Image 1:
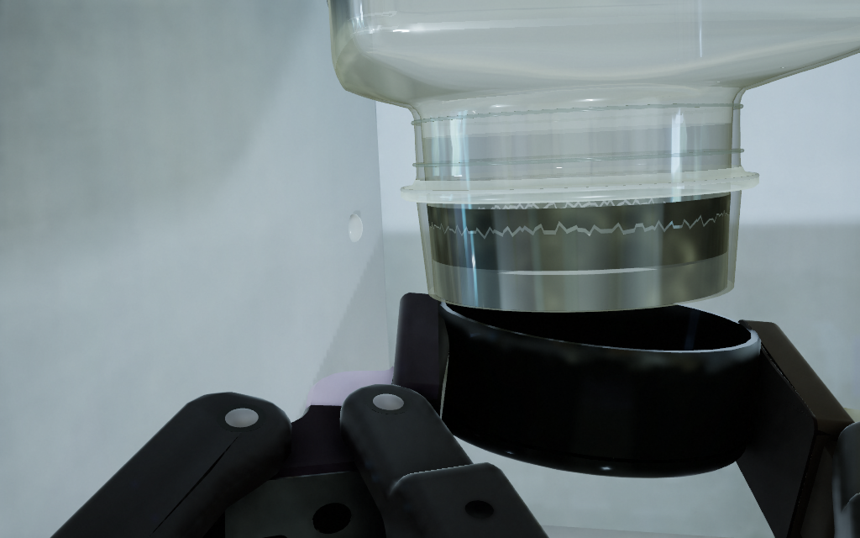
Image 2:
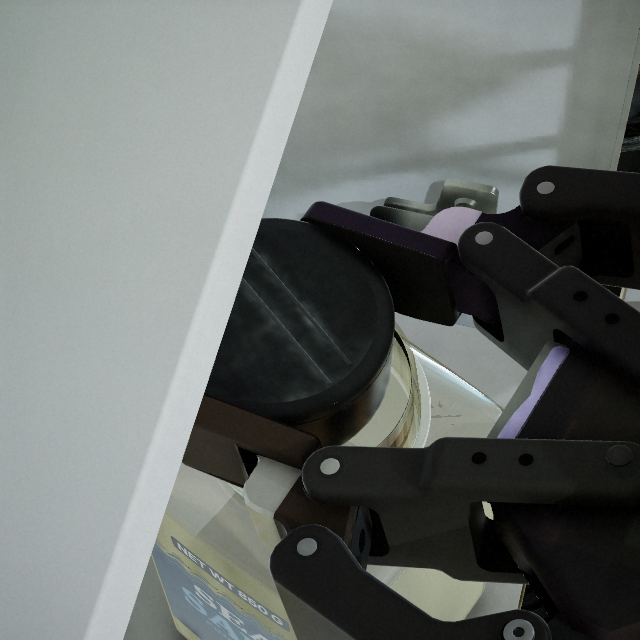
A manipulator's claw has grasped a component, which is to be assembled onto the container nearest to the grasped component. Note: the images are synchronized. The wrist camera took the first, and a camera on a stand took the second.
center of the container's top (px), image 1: (577, 286)
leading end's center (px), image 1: (594, 314)
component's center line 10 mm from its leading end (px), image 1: (587, 370)
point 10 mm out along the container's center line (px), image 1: (578, 346)
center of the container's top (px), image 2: (311, 377)
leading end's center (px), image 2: (270, 362)
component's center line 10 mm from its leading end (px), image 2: (270, 337)
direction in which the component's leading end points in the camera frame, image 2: [-0.02, 0.58, 0.82]
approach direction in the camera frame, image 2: [0.03, 0.48, 0.88]
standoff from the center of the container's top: 6 mm
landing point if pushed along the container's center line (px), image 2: (272, 374)
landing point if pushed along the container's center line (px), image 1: (593, 278)
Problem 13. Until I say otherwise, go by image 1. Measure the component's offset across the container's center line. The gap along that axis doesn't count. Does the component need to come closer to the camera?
Yes.
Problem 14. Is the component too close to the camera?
No.
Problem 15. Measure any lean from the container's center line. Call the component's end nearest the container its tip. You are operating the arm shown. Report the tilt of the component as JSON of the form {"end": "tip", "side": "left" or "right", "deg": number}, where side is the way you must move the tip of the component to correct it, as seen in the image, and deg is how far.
{"end": "tip", "side": "left", "deg": 7.6}
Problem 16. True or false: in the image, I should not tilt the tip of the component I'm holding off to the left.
False
